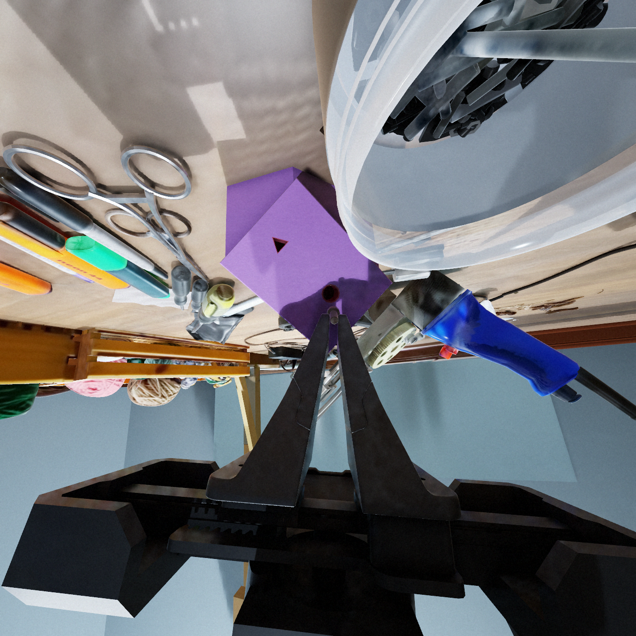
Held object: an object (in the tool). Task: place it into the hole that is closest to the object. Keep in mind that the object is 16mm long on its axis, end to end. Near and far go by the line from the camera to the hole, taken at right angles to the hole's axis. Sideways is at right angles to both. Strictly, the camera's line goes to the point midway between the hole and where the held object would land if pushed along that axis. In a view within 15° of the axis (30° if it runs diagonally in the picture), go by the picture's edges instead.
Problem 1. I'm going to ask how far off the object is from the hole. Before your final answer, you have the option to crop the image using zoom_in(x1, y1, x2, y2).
zoom_in(280, 240, 380, 340)
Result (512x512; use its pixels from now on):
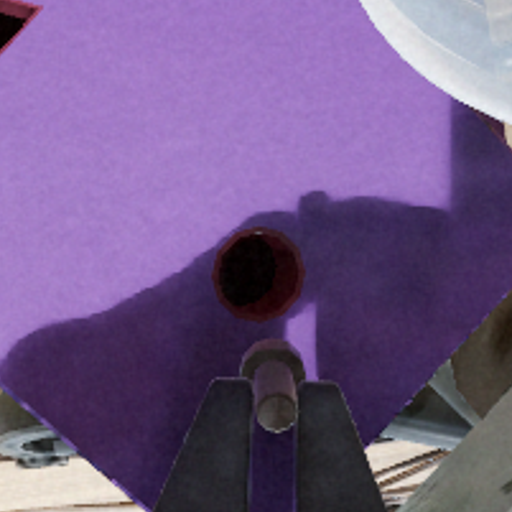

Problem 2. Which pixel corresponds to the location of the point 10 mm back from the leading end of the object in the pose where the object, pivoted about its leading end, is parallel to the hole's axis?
(298, 383)

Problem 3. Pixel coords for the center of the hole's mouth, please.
(258, 274)

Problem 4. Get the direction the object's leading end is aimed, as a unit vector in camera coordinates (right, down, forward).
[0.03, -0.28, 0.96]

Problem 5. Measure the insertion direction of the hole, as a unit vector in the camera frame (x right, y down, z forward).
[-0.19, -0.18, 0.96]

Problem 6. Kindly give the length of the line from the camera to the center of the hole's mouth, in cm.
13.4 cm

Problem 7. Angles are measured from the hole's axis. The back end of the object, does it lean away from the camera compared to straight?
No

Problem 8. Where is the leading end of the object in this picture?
(272, 367)

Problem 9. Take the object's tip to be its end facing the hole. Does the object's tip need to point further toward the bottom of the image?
Yes

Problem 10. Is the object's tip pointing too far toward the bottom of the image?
No

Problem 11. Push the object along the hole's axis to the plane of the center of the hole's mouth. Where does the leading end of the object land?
(248, 353)

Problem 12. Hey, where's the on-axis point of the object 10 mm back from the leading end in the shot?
(275, 393)

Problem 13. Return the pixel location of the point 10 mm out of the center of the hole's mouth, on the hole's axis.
(282, 282)
